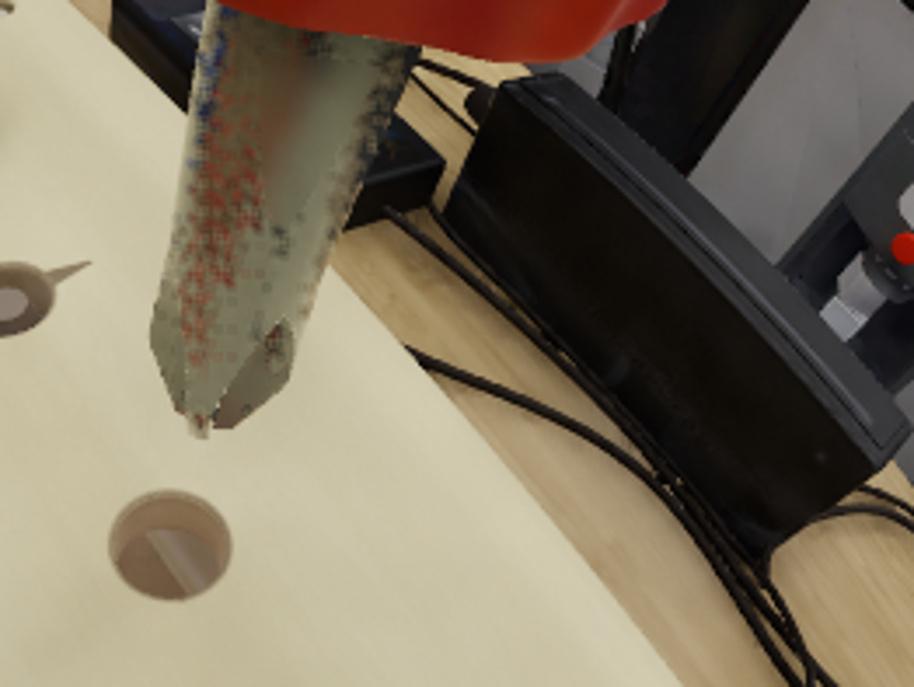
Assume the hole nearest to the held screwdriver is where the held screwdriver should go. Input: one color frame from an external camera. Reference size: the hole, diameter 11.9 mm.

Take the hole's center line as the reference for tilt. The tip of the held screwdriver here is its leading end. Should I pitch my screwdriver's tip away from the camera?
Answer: No.

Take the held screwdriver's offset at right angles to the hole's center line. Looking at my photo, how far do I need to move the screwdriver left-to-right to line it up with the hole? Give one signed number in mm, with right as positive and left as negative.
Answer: -1.7 mm

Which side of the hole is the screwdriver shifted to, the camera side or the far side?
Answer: The far side, 3.2 mm.

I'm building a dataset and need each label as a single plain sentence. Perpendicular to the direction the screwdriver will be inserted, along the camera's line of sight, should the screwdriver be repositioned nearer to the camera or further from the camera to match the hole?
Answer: It should be repositioned nearer to the camera.

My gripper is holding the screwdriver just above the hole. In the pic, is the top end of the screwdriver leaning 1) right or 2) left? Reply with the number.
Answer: 1

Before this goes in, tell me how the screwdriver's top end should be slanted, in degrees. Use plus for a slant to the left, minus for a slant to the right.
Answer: +2°

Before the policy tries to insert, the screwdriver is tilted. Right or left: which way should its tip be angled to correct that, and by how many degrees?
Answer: Right, 2 degrees
